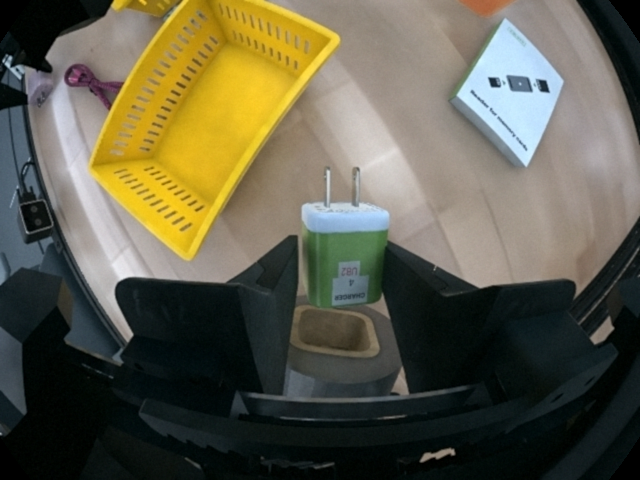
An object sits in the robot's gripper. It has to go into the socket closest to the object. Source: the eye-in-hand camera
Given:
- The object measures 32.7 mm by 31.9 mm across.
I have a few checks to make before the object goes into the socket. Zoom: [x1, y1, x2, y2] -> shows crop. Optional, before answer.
[160, 100, 450, 390]
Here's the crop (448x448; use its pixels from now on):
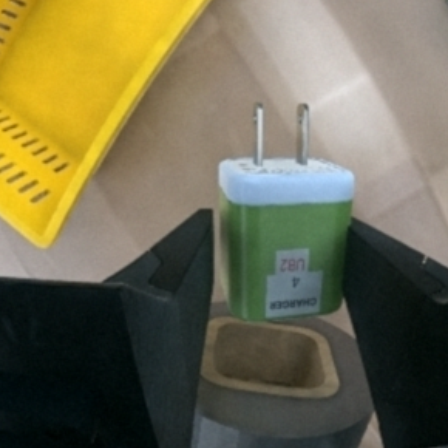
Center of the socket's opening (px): (268, 353)
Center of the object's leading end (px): (278, 296)
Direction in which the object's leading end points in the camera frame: [0.00, 0.96, 0.28]
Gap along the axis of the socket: 20.6 mm
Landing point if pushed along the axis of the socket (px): (266, 353)
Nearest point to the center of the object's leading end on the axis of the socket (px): (281, 296)
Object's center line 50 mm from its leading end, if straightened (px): (311, 128)
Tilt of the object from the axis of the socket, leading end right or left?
Right
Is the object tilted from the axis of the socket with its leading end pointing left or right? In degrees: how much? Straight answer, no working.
Right, 8°
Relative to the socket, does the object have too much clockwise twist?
No.
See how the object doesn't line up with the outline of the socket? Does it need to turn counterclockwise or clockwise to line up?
clockwise
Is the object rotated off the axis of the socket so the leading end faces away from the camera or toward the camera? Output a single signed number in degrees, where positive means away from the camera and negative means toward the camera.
+4
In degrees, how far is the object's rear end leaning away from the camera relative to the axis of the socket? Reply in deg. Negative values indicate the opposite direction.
-4
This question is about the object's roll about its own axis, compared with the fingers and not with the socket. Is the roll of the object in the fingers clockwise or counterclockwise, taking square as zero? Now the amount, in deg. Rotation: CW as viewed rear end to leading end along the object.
Counterclockwise, 12°
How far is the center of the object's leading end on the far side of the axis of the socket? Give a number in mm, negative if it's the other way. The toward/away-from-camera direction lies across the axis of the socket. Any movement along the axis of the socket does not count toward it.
-0.4
